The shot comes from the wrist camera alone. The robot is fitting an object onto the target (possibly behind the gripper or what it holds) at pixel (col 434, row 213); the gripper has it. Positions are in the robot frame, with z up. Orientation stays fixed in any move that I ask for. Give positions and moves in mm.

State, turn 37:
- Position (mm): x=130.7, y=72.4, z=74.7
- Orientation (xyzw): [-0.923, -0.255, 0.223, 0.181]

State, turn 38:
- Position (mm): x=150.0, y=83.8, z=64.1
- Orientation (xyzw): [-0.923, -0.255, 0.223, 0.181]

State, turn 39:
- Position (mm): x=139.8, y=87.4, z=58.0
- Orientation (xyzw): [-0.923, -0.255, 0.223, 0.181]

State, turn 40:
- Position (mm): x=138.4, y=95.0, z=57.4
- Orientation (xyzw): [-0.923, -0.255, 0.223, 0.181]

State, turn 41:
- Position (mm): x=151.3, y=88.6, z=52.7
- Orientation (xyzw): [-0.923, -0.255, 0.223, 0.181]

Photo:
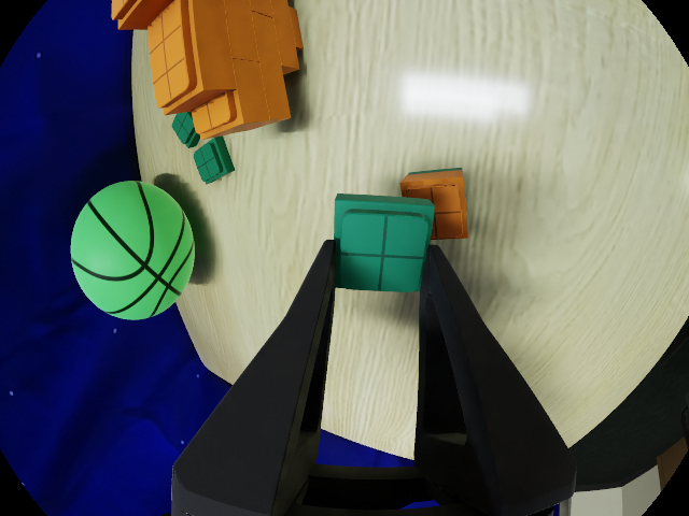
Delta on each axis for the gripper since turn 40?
x=12.9, y=-6.4, z=-4.7

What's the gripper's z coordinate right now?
52.7

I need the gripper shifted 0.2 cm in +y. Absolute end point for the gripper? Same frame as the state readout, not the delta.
x=151.3, y=90.6, z=52.7

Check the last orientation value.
[-0.923, -0.255, 0.223, 0.181]
